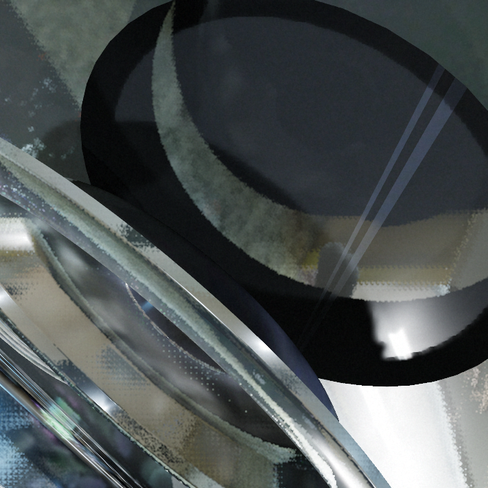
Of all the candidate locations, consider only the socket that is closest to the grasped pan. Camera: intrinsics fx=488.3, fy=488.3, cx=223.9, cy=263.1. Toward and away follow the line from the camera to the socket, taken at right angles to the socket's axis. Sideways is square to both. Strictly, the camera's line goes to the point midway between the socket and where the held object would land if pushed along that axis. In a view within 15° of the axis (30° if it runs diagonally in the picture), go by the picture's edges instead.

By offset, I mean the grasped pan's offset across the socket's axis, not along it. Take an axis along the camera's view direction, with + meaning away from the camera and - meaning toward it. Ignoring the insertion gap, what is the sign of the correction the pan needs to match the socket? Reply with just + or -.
-
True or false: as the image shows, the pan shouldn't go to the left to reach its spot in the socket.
True
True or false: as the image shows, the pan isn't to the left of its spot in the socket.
False
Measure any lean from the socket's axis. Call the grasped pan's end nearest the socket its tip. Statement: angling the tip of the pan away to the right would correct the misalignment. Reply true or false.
false
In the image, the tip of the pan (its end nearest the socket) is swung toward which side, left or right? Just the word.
right
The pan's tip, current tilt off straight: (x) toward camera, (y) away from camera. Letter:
x
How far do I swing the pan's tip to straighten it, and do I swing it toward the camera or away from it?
7°, away from the camera
